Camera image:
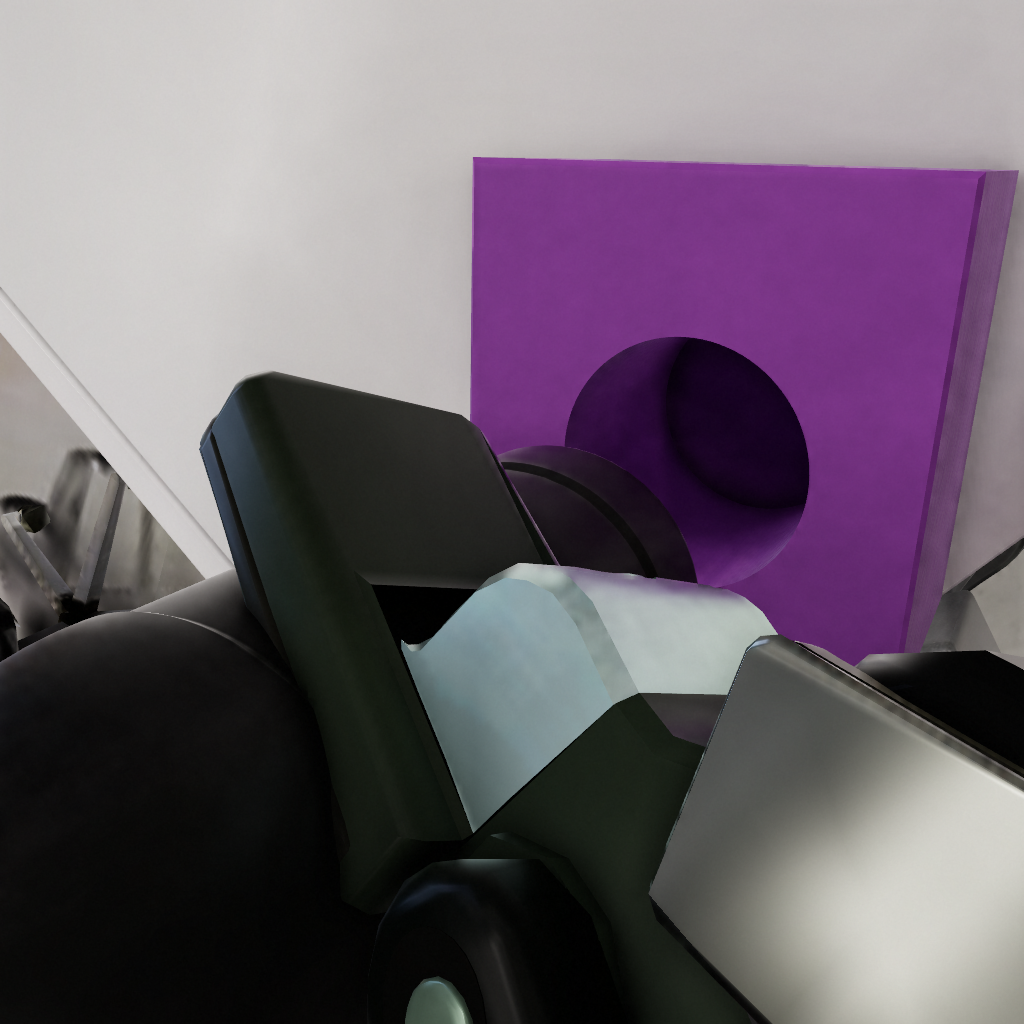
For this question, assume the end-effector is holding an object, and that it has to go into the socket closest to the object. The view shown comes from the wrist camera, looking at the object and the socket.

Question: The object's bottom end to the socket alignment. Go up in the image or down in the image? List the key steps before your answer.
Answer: Leading end at (564, 584), socket at (679, 467)
Gap along the axis ≈ 25.2 mm
Pushed straight in, it lands at (650, 519)
Its miss has a component of 56.2 px down in the image
Scale that way ≈ 7.39 px/mm
Offset = 56.2 / 7.39 = 7.6 mm
=> Up
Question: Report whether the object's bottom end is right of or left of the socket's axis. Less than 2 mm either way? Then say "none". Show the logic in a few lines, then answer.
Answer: Leading end at (564, 584), socket at (679, 467)
Gap along the axis ≈ 25.2 mm
Pushed straight in, it lands at (650, 519)
Its miss has a component of 26.8 px left
Scale that way ≈ 7.39 px/mm
Offset = 26.8 / 7.39 = 3.6 mm
=> Left
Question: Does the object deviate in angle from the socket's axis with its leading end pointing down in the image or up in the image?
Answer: Down
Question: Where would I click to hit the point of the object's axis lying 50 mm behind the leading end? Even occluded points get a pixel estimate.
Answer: (270, 802)
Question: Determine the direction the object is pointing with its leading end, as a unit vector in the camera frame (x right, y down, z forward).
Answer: [0.44, -0.23, 0.87]
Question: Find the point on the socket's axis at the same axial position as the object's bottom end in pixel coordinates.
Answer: (596, 525)
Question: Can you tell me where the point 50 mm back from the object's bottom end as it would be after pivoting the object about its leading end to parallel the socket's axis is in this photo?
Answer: (244, 829)
